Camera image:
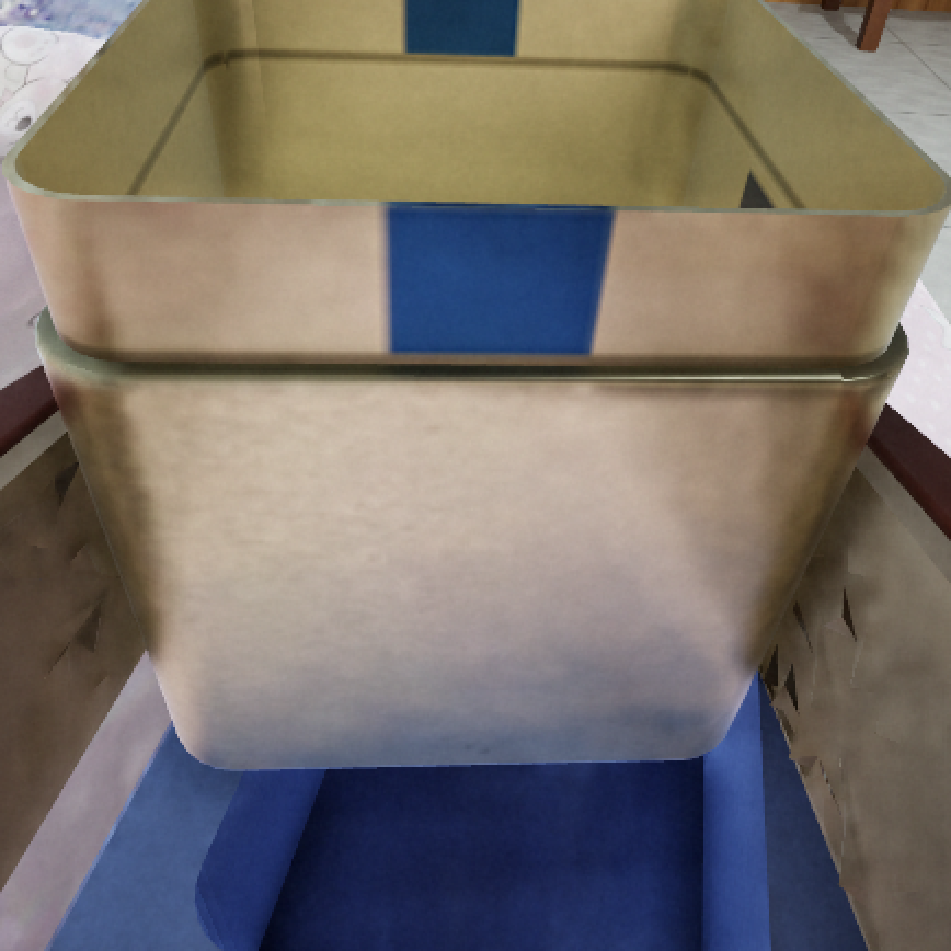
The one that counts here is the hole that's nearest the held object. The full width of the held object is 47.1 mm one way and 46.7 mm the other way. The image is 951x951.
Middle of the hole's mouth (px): (513, 734)
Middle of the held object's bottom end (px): (453, 541)
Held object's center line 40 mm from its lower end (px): (470, 175)
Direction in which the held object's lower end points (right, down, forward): [-0.05, 0.76, 0.64]
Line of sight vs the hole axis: 29°
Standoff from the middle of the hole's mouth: 13.9 mm
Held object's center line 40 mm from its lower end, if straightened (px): (461, 168)
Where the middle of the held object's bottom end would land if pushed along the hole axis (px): (451, 624)
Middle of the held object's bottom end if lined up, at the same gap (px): (522, 653)

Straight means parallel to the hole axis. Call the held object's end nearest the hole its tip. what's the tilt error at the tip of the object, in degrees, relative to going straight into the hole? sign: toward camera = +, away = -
-2°

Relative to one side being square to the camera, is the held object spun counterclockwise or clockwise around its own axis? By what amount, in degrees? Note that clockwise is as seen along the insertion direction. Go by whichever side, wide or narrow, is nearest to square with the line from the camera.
Counterclockwise, 4°

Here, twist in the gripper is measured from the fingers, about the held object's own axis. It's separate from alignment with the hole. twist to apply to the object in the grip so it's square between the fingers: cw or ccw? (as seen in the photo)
cw

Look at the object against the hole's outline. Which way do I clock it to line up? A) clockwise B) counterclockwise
A

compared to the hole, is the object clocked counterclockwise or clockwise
counterclockwise

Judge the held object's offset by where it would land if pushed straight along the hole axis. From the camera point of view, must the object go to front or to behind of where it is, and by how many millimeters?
To front, 12.6 mm

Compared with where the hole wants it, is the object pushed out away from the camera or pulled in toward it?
Pushed out
